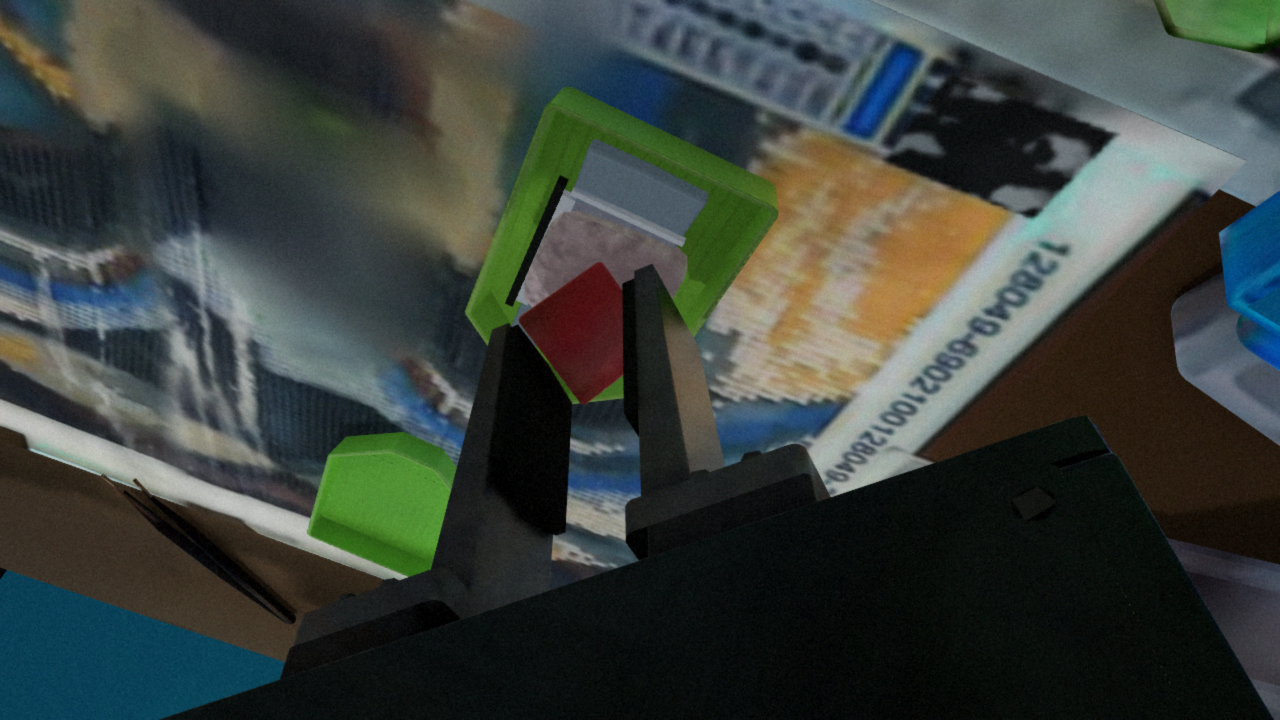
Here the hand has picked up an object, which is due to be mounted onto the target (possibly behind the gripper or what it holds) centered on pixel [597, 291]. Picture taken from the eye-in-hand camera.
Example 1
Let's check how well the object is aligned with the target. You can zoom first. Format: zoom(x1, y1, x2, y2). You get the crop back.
zoom(480, 190, 740, 450)
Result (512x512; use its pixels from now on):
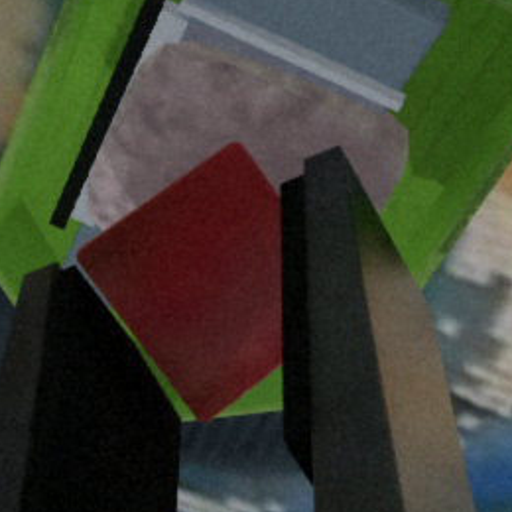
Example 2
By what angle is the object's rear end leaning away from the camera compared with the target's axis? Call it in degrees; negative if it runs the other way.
-29
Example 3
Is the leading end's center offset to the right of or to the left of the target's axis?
Right
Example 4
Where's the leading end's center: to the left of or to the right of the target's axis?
Right
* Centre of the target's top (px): (231, 200)
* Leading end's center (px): (220, 282)
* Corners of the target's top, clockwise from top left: (156, 55), (401, 168), (295, 326), (77, 229)
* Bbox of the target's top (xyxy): [77, 55, 401, 326]
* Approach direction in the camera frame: [0.24, -0.76, 0.60]
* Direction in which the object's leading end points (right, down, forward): [0.10, -0.40, 0.91]
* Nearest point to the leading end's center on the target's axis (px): (202, 276)
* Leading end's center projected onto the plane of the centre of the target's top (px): (249, 205)
